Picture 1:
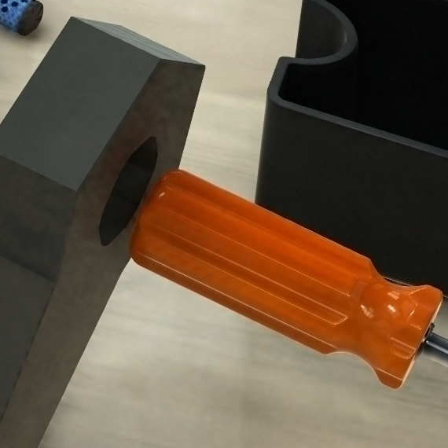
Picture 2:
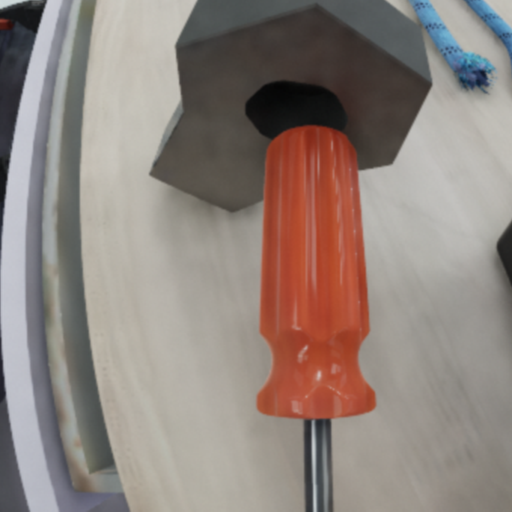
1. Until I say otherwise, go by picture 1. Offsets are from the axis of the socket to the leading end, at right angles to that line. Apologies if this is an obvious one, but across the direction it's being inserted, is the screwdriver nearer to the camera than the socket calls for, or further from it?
further

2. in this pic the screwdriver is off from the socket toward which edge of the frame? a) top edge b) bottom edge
b

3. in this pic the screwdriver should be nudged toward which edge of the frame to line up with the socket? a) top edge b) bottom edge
a

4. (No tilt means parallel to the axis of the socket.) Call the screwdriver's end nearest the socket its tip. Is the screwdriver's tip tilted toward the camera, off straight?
Yes.

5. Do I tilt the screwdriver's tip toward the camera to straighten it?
No.
